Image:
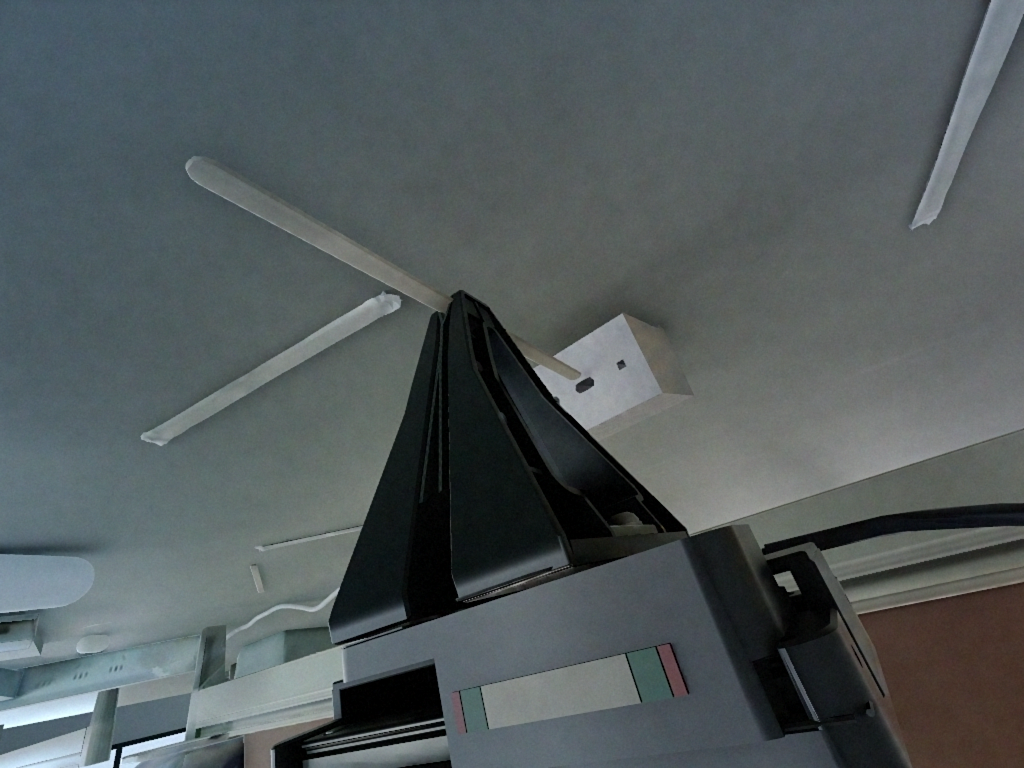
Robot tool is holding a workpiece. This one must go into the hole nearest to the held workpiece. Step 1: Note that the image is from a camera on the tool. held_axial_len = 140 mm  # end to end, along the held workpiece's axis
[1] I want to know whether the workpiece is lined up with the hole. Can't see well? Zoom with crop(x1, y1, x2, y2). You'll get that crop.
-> crop(510, 320, 610, 420)
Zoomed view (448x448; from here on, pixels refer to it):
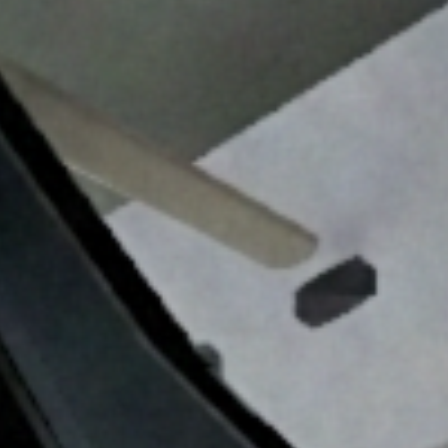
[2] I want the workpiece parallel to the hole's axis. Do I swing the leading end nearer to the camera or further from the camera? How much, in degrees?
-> 1° further
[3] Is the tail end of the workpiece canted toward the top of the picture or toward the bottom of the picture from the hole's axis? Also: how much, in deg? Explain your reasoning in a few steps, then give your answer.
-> Leading end at (302, 258)
30 mm back along its center line: (131, 163)
If it were straight, that would be at (128, 237)
The difference has a component of 74.6 px toward the top of the picture
At about 12.82 px/mm, that's 74.6 / 12.82 = 5.8 mm
Its tail end leans asin(5.8 / 30) = 11° that way, so its leading end points toward the bottom of the picture
Final answer: 11° up
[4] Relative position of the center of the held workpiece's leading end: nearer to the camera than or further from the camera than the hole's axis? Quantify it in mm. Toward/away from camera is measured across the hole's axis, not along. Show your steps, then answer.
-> Leading end at (302, 258), hole at (334, 292)
Gap along the axis ≈ 3.8 mm
Pushed straight in, it lands at (321, 260)
Its miss has a component of 16.1 px further from the camera
Scale that way ≈ 9.96 px/mm
Offset = 16.1 / 9.96 = 1.6 mm
Final answer: 1.6 mm further
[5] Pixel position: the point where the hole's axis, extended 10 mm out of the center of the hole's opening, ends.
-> (283, 288)
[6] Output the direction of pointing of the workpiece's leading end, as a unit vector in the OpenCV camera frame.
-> [0.56, 0.24, 0.79]
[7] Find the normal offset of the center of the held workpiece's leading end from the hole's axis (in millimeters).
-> 3.2
